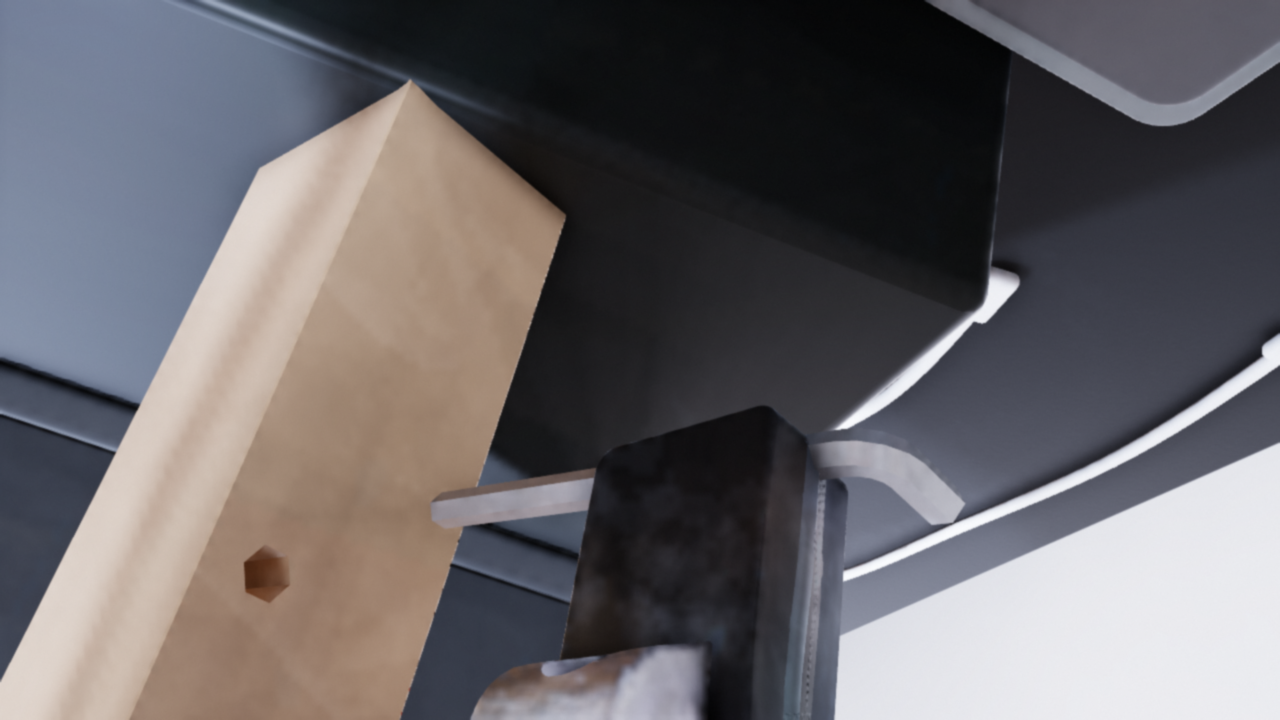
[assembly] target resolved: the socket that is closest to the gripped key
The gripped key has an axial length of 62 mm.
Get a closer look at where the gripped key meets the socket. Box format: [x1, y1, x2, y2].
[130, 260, 590, 720]
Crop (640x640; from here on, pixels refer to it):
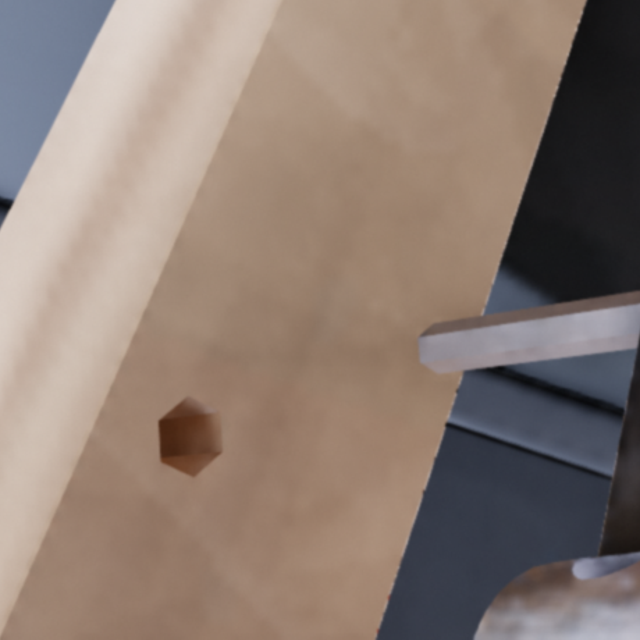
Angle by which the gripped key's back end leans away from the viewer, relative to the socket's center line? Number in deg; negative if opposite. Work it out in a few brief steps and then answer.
If it were straight, the gripped key would be seen about 38° from end-on
It's seen about 41° from end-on
Its back end leans 41 - 38 = 3° away from the viewer, so its leading end points toward the viewer
Answer: 3
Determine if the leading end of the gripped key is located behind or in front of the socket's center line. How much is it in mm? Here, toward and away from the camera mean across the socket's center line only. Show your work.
Leading end at (435,348), socket at (191,436)
Gap along the axis ≈ 32.3 mm
Pushed straight in, it lands at (237,378)
Its miss has a component of 52.0 px away from the viewer
Scale that way ≈ 9.15 px/mm
Offset = 52.0 / 9.15 = 5.7 mm
Answer: Behind, 5.7 mm
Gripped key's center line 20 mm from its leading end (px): (600,325)
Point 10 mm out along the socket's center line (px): (246,430)
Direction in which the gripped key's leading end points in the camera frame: [-0.76, 0.17, 0.62]
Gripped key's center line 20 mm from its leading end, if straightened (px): (591,324)
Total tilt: 3 degrees
